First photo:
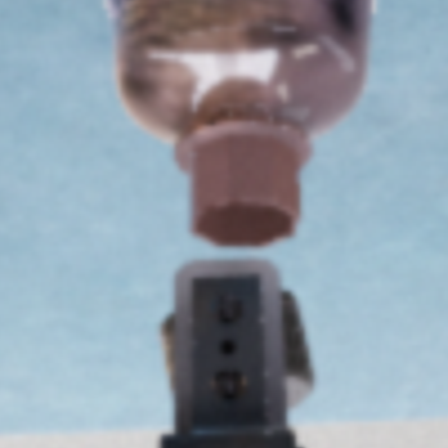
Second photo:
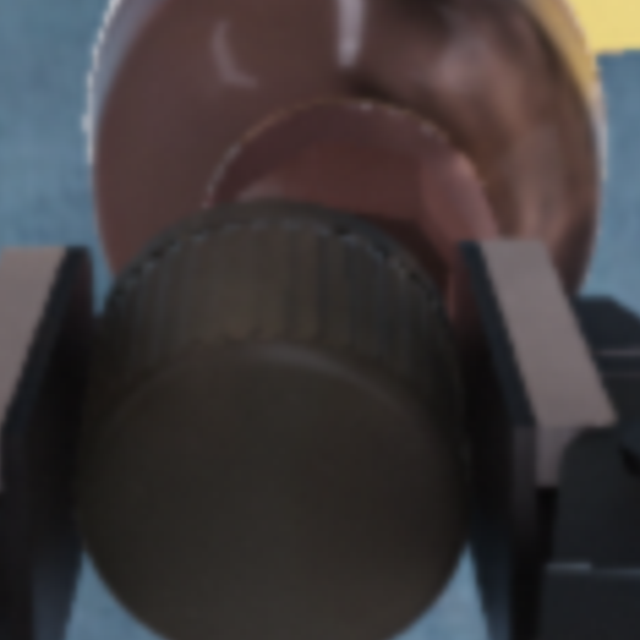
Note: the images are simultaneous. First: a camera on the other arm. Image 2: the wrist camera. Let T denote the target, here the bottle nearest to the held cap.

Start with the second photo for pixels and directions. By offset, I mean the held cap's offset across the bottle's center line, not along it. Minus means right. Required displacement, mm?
-6.4 mm

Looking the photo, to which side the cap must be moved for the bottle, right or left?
Right

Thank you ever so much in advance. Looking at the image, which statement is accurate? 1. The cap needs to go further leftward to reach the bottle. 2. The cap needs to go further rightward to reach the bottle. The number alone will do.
2

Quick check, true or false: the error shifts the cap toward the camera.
True

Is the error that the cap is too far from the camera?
No

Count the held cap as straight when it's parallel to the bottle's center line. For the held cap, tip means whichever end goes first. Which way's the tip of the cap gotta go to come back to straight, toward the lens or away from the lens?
Away

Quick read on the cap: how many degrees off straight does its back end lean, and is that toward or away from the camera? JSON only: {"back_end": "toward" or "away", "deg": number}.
{"back_end": "away", "deg": 11}

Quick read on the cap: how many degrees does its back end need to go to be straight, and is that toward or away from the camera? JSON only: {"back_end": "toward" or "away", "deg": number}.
{"back_end": "toward", "deg": 11}
